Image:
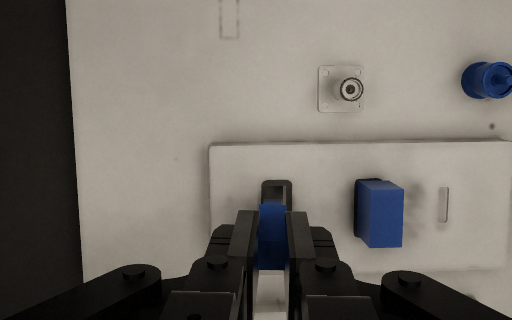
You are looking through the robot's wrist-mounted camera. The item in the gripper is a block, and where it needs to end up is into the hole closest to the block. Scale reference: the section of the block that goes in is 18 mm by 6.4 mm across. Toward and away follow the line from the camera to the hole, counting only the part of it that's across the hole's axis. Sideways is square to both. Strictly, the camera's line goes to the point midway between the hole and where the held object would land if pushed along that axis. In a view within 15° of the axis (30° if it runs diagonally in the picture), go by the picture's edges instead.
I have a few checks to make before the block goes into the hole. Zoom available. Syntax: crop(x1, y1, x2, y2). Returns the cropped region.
crop(200, 150, 330, 280)
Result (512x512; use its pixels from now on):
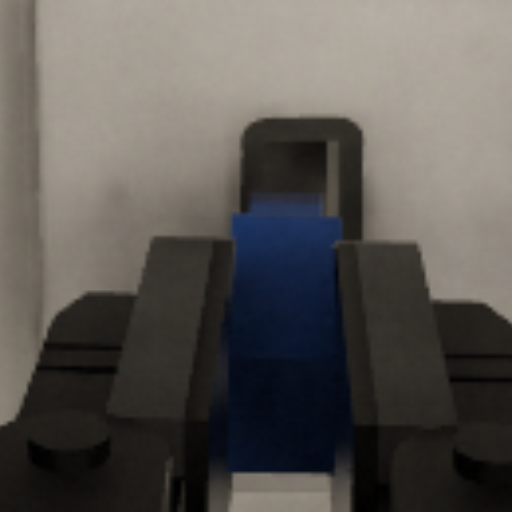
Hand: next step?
Swing the block's back end 7.7 degrees to the right and 3.4 degrees nearer to the camera, pivoting on its leading end. Shift the block 3.2 mm to the right and 0.8 mm nearer to the camera. Then push it straight in.
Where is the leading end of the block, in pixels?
(284, 286)
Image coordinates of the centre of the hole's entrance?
(302, 239)
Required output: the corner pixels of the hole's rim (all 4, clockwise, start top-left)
(262, 140), (341, 139), (341, 335), (263, 337)
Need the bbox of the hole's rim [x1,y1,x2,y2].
[262, 139, 341, 337]
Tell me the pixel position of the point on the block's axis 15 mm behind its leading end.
(283, 354)
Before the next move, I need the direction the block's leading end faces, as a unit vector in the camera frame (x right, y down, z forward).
[0.04, -0.25, 0.97]
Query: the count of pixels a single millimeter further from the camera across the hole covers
10.1
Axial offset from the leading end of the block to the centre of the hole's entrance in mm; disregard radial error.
9.6 mm
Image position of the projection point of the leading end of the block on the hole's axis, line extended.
(313, 265)
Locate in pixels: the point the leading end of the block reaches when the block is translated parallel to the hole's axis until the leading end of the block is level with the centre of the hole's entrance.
(274, 258)
